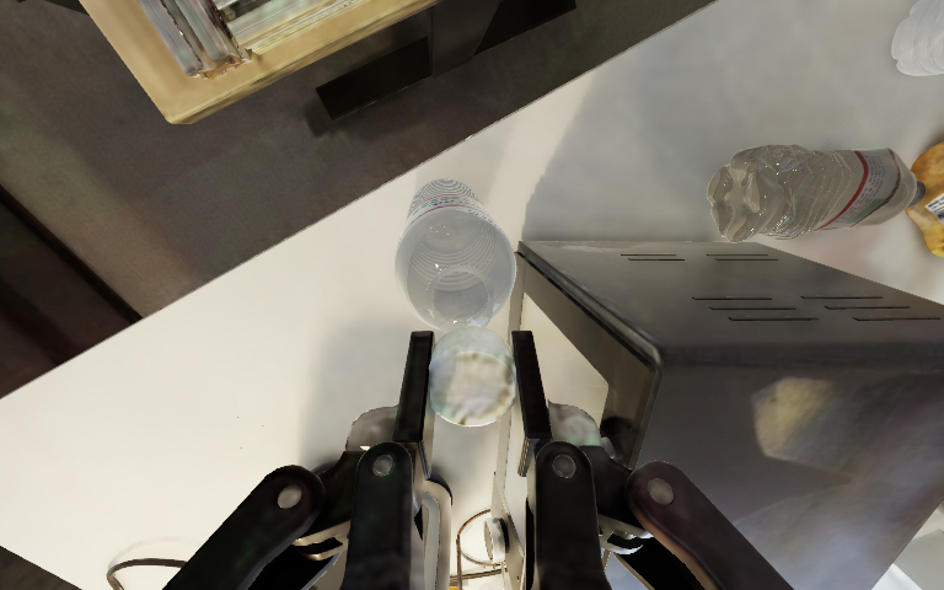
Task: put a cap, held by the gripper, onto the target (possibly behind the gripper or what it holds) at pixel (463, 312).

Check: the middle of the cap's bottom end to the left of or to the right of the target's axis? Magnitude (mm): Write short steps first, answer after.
Leading end at (471, 365), target at (463, 312)
Gap along the axis ≈ 33.9 mm
Pushed straight on, it lands at (463, 316)
Its miss has a component of 0.8 px to the left
Scale that way ≈ 2.49 px/mm
Offset = 0.8 / 2.49 = 0.3 mm
Answer: left, 0.3 mm

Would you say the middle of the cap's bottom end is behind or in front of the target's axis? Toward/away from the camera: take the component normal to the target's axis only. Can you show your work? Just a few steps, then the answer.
Leading end at (471, 365), target at (463, 312)
Gap along the axis ≈ 33.9 mm
Pushed straight on, it lands at (463, 316)
Its miss has a component of 4.4 px away from the viewer
Scale that way ≈ 2.22 px/mm
Offset = 4.4 / 2.22 = 2.0 mm
Answer: behind

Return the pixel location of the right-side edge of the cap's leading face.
(513, 358)

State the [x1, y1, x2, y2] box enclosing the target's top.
[432, 284, 492, 338]

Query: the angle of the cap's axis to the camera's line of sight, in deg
29°

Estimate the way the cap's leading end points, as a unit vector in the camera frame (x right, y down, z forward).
[-0.01, -0.30, 0.95]

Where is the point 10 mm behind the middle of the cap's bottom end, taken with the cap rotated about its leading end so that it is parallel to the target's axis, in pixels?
(475, 384)

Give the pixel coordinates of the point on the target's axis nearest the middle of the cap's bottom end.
(471, 359)

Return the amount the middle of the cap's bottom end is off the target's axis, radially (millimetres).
2.0 mm
